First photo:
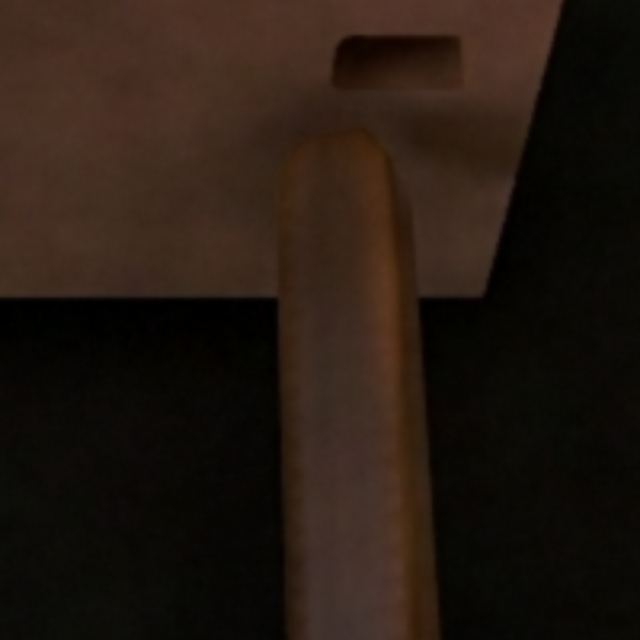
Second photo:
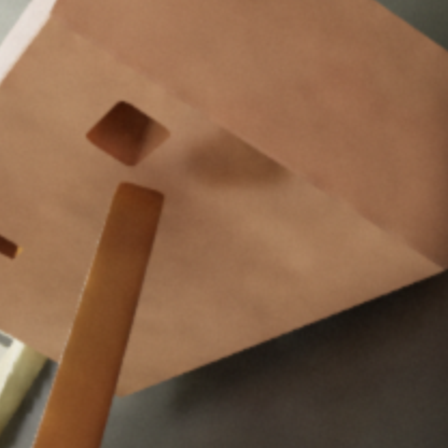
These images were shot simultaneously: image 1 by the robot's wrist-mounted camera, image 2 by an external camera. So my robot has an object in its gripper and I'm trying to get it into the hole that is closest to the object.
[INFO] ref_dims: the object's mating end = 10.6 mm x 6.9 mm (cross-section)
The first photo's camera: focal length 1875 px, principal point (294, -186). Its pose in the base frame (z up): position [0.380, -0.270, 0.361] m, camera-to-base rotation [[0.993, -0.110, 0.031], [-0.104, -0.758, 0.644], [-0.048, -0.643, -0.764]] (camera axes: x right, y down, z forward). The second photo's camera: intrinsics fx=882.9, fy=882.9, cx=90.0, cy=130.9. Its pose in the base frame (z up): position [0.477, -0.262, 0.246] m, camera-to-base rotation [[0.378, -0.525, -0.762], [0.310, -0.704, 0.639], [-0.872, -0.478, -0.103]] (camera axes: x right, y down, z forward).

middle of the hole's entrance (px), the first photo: (404, 63)
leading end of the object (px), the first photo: (340, 143)
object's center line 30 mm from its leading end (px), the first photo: (357, 517)
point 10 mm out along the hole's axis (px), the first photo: (412, 171)
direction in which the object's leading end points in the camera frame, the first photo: [-0.03, -0.82, 0.57]
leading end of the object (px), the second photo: (140, 196)
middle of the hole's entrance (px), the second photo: (126, 135)
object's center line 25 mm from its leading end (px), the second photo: (92, 373)
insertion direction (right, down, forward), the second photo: [0.34, -0.74, 0.57]
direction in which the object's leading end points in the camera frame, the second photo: [0.26, -0.79, 0.56]
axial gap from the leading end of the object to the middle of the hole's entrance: 3.7 mm
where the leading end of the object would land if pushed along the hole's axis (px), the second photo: (148, 174)
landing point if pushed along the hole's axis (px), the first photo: (339, 104)
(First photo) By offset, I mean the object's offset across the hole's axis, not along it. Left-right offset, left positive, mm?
5.6 mm
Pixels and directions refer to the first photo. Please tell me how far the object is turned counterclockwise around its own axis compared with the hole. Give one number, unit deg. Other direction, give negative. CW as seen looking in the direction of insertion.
23
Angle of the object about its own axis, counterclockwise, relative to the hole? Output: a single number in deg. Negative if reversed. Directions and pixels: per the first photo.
23
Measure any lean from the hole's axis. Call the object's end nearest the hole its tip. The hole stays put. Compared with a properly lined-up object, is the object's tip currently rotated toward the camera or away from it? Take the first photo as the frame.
The tip is rotated 5° toward the camera.
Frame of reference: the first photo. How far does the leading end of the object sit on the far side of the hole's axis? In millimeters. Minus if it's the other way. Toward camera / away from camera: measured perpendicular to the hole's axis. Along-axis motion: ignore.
5.8
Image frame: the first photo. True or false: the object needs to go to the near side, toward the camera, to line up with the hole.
True
